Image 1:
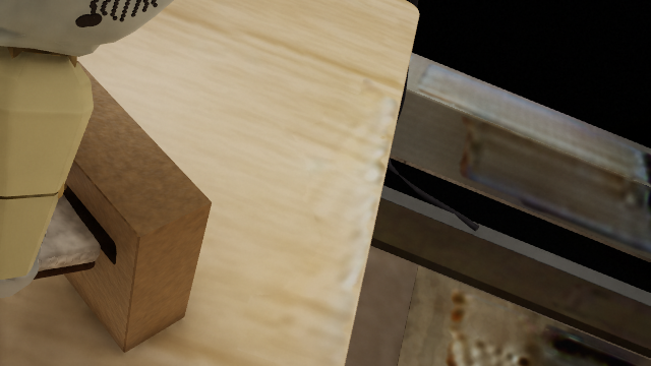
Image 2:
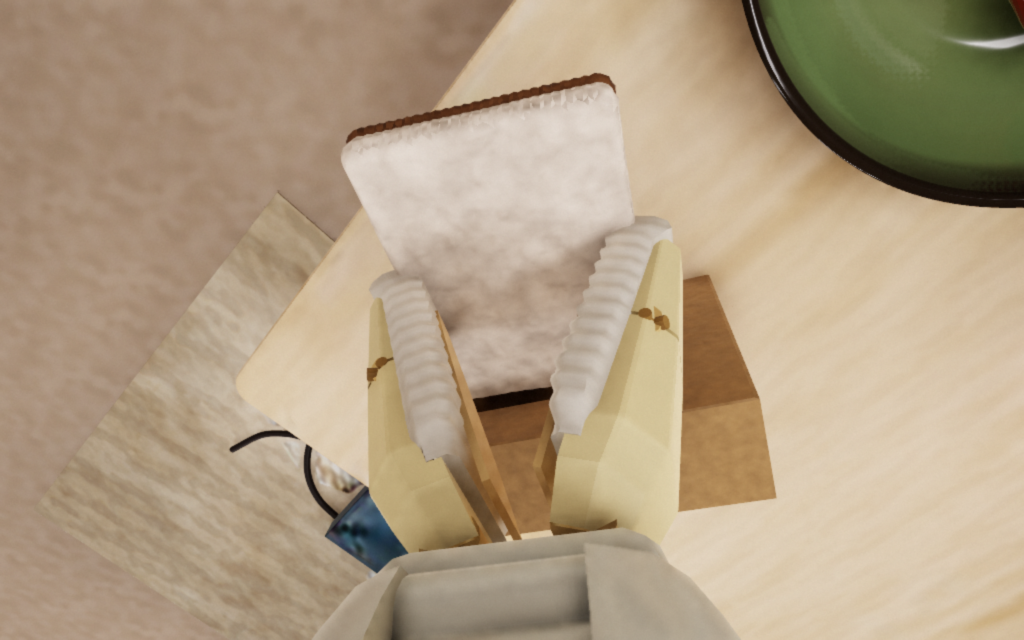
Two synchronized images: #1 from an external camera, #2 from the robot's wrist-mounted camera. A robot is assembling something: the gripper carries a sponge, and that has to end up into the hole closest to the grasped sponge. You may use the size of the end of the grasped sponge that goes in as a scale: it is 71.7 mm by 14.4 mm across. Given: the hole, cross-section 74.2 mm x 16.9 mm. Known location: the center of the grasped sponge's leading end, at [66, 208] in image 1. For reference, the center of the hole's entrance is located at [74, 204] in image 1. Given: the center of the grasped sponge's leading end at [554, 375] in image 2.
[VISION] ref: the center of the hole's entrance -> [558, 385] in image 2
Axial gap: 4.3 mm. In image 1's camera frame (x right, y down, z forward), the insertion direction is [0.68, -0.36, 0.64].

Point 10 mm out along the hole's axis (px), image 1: [54, 212]
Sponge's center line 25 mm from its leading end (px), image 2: [539, 329]
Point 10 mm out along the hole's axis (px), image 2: [550, 362]
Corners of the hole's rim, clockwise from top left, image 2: [467, 391], [657, 354], [661, 378], [459, 416]
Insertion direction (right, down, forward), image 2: [0.29, 0.87, 0.39]
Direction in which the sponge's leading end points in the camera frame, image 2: [0.24, 0.68, 0.69]
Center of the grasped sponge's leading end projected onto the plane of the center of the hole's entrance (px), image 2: [557, 385]
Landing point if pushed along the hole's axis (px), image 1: [74, 205]
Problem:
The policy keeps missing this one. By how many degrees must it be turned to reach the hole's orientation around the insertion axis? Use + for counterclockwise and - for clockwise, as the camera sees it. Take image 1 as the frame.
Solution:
-2°
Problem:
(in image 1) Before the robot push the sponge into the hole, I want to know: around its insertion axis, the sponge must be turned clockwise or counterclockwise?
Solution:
Clockwise
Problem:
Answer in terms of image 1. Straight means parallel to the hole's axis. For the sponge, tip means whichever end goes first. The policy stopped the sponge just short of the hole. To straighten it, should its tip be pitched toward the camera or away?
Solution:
Its tip should be pitched toward the camera.
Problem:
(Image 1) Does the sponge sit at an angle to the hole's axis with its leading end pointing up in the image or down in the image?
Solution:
Down
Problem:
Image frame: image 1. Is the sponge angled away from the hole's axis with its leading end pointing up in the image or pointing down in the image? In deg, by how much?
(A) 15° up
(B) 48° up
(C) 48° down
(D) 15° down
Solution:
D
